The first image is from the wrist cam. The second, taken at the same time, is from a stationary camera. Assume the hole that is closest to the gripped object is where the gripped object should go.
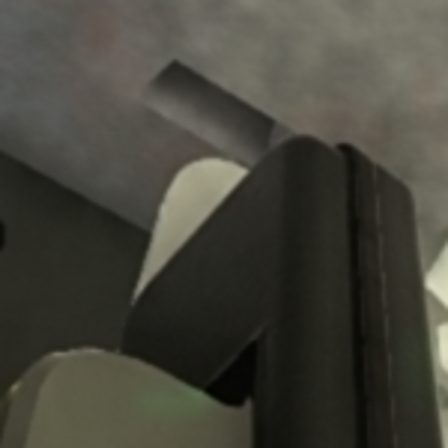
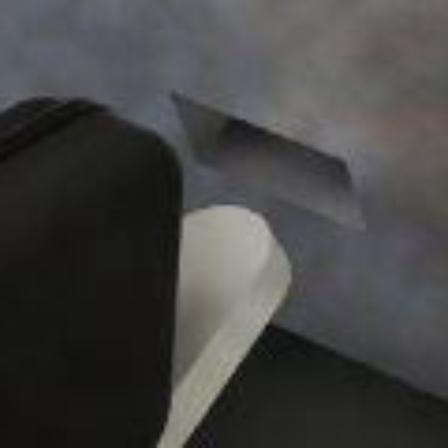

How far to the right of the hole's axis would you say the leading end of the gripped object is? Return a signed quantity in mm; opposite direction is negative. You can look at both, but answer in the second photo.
1.3

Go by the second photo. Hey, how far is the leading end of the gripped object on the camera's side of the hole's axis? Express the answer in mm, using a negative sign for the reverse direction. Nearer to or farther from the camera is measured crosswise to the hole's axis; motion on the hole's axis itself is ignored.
1.6

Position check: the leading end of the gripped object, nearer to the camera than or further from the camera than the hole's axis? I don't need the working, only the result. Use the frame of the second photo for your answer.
Nearer

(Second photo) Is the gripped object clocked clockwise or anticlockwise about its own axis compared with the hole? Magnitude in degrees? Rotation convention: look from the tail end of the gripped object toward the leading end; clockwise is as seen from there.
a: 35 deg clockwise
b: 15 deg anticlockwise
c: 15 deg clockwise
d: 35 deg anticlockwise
b

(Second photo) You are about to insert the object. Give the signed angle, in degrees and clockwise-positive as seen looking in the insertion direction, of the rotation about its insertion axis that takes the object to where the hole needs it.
+15°

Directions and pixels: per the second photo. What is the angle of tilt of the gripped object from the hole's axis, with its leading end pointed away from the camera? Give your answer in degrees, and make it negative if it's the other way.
3

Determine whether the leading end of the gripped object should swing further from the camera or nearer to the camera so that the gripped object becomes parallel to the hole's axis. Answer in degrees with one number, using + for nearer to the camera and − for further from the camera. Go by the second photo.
3

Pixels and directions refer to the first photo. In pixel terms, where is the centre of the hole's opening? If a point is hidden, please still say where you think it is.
(218, 118)

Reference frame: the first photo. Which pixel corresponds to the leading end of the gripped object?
(228, 172)

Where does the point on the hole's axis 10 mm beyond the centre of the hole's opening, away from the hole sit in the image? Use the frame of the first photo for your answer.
(184, 218)

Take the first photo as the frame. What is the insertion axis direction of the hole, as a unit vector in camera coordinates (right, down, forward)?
[0.24, -0.78, 0.58]

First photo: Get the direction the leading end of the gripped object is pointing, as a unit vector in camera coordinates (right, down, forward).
[0.19, -0.78, 0.60]

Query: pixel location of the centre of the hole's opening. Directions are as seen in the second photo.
(268, 161)

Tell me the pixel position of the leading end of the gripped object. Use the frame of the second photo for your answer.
(250, 224)

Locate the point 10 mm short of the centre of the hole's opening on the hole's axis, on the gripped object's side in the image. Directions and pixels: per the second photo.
(176, 286)

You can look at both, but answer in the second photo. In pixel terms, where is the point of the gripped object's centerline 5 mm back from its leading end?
(205, 287)

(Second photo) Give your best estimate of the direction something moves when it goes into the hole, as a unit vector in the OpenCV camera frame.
[0.54, -0.72, 0.44]

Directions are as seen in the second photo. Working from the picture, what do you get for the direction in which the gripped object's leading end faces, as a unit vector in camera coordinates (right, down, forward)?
[0.52, -0.71, 0.49]

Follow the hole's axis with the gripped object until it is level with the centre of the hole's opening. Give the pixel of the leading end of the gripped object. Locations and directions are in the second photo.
(292, 165)

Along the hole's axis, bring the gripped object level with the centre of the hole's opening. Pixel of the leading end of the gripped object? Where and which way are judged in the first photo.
(243, 126)

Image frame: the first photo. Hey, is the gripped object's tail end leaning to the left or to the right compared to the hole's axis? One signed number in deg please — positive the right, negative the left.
2
